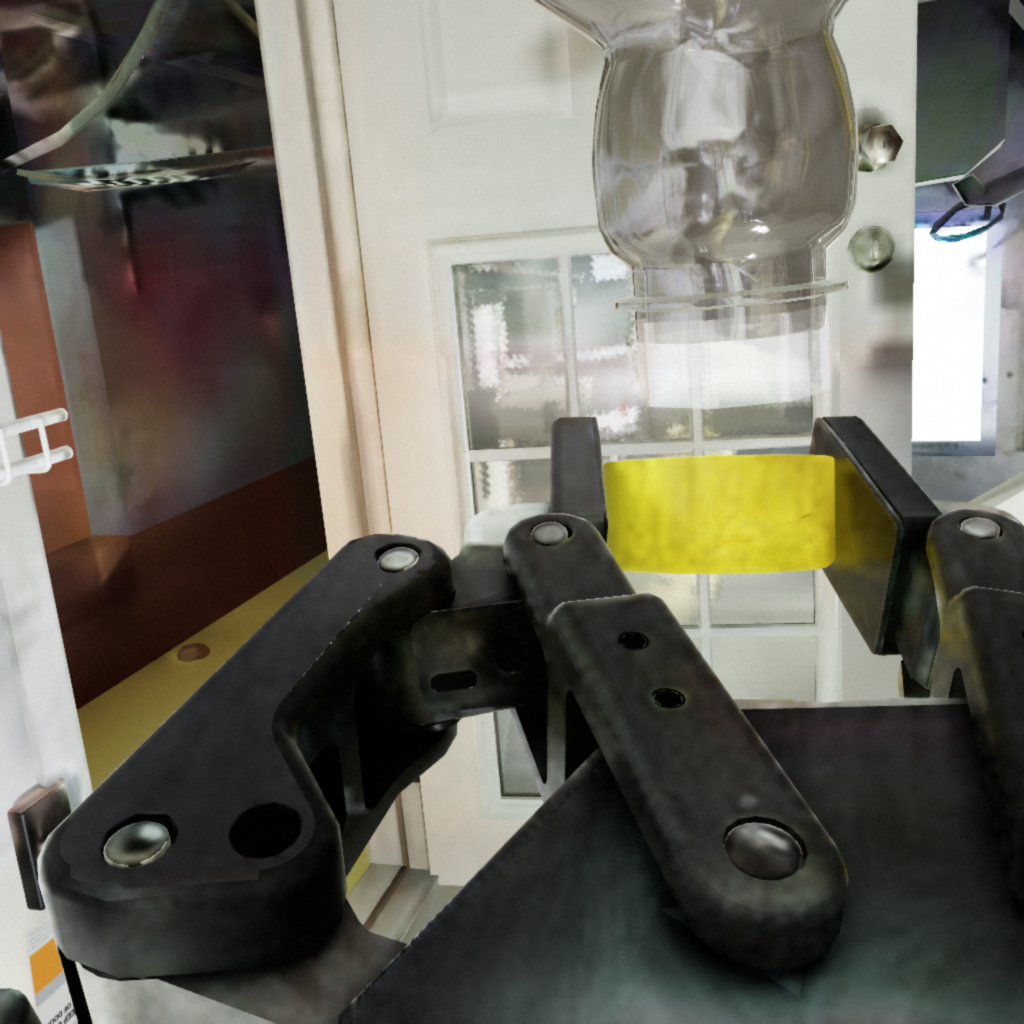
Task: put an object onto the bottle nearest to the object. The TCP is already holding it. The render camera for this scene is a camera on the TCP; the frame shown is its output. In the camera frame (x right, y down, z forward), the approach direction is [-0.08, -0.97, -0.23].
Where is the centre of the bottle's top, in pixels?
(732,394)
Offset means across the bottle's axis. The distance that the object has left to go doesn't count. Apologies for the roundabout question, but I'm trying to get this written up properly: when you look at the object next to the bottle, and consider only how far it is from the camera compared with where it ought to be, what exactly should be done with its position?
Move it farther from the camera
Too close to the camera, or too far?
Too close.
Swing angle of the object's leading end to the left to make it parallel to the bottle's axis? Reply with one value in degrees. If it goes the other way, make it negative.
+1.0
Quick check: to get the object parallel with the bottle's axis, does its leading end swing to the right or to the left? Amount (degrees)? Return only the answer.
left, 1.0°
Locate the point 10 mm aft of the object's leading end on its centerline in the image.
(717,526)
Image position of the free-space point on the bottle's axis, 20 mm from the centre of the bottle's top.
(736,519)
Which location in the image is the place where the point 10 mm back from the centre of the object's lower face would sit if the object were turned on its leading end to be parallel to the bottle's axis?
(718,524)
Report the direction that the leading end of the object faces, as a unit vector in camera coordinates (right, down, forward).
[-0.02, -1.00, -0.01]
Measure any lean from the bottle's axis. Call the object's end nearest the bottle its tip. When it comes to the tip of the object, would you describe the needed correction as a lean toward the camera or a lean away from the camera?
Toward
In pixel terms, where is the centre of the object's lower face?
(716,460)
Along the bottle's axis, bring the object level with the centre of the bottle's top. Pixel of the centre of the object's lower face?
(713,402)
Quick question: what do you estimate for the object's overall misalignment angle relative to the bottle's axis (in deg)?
13.7°
